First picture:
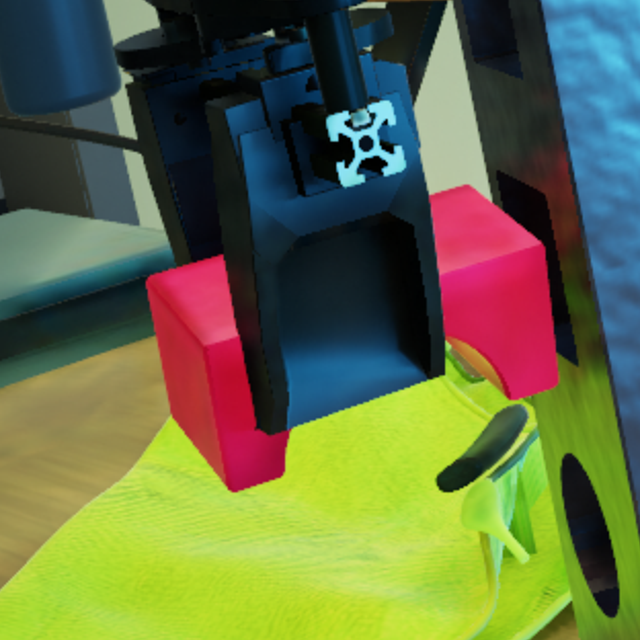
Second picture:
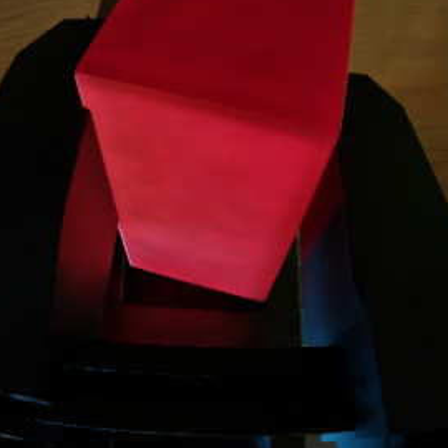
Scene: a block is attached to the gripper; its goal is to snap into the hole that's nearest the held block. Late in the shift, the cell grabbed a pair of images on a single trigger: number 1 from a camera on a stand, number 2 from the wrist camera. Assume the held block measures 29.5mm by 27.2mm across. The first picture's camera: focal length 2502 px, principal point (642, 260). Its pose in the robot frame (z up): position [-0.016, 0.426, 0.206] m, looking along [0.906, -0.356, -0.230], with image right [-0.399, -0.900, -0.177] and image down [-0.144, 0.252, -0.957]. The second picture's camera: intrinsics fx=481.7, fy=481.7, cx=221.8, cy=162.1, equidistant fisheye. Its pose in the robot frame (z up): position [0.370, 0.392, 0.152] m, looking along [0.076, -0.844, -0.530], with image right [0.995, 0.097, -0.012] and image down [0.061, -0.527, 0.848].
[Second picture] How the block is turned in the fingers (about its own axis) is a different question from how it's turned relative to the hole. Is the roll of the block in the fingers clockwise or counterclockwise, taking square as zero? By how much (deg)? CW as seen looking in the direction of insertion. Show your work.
Across its leading end, its midline runs from (149, 212) to (278, 246)
Square in the fingers, that would run from (145, 226) to (279, 231)
So it's rolled about 14° clockwise
Answer: clockwise, 14°
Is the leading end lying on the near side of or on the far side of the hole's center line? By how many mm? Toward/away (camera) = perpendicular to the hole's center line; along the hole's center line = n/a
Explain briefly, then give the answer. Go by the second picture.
The second picture: leading end at (212, 229), hole at (196, 244)
The first picture: leading end at (515, 282), hole at (536, 266)
Let g be the gap along the axis, d the offset away from the second picture's camera, and s the offset to the right in the second picture
s ≈ 1.9 mm
In the second picture it looks 4.4 mm out along the axis: 0.4 g + 0.92 d - 0.02 s = 4.4
In the first picture it looks 4.1 mm out along the axis: 0.97 g + 0.12 d + 0.19 s = 4.1
Solving: g = 3.4 mm, d = 3.3 mm
Answer: far side, 3.3 mm
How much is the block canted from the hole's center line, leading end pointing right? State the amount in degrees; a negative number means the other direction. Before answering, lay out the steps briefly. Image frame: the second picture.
Leading end at (212, 229)
50 mm back along its center line: (227, 68)
If it were straight, that would be at (278, 78)
The difference has a component of 50.7 px left
At about 7.51 px/mm, that's 50.7 / 7.51 = 6.8 mm
Its back end leans asin(6.8 / 50) = 8° that way, so its leading end points right
Answer: 8
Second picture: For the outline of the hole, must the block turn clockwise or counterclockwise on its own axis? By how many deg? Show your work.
Across its leading end, its midline runs from (149, 212) to (278, 246)
Matched to the hole, that would run from (145, 227) to (279, 230)
So it's rolled about 14° clockwise
Answer: counterclockwise, 14°
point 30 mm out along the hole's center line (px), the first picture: (364, 309)
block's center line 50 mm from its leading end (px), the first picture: (237, 368)
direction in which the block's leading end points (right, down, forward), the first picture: [0.88, -0.27, 0.39]
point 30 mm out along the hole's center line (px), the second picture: (222, 179)
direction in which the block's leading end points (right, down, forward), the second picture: [-0.05, 0.54, 0.84]
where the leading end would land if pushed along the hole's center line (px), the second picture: (210, 235)
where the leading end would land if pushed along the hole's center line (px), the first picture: (534, 277)
